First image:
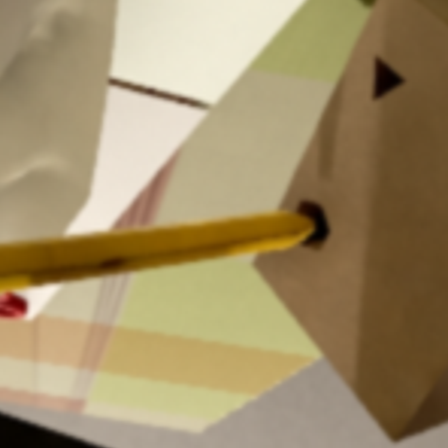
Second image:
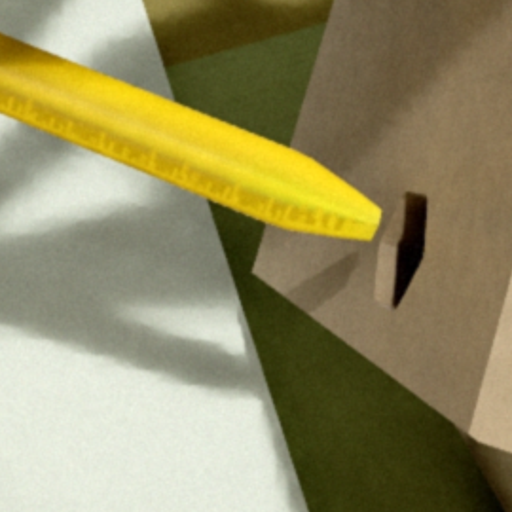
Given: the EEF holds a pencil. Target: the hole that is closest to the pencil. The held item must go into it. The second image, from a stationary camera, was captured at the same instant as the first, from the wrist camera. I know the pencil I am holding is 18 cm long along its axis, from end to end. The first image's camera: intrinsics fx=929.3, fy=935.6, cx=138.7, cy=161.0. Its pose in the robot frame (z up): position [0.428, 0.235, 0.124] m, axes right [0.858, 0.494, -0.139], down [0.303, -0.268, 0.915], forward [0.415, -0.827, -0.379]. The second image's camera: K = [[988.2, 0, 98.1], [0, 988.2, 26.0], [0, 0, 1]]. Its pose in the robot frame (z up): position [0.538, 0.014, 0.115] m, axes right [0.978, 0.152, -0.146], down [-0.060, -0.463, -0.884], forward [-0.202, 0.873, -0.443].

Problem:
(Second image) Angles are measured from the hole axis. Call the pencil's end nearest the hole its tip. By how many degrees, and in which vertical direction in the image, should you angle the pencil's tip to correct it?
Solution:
4° up
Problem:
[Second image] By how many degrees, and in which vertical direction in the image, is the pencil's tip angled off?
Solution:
4° down
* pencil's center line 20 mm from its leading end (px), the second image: (170, 142)
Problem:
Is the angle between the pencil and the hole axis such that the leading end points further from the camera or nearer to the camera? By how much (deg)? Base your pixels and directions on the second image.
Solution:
8° nearer
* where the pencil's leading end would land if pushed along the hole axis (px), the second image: (398, 233)
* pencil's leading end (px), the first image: (310, 224)
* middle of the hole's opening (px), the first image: (310, 224)
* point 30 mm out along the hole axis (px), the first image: (197, 246)
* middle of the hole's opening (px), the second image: (400, 249)
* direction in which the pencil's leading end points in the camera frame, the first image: [0.76, -0.04, 0.65]
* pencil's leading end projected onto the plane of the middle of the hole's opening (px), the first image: (317, 223)
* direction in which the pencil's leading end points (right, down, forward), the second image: [0.92, 0.36, -0.14]
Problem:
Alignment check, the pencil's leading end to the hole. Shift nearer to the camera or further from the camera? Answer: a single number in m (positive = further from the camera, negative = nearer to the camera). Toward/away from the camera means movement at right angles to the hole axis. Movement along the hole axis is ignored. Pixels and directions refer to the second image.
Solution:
-0.0015
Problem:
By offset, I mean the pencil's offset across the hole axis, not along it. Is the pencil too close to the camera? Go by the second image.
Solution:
No.
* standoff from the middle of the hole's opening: 0.0019 m
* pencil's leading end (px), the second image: (378, 226)
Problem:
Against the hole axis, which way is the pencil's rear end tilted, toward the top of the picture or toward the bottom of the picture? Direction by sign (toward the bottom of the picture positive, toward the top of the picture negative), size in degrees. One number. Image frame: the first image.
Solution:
-2
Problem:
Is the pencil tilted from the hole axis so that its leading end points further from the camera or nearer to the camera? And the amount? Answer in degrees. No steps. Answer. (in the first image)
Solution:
8° further
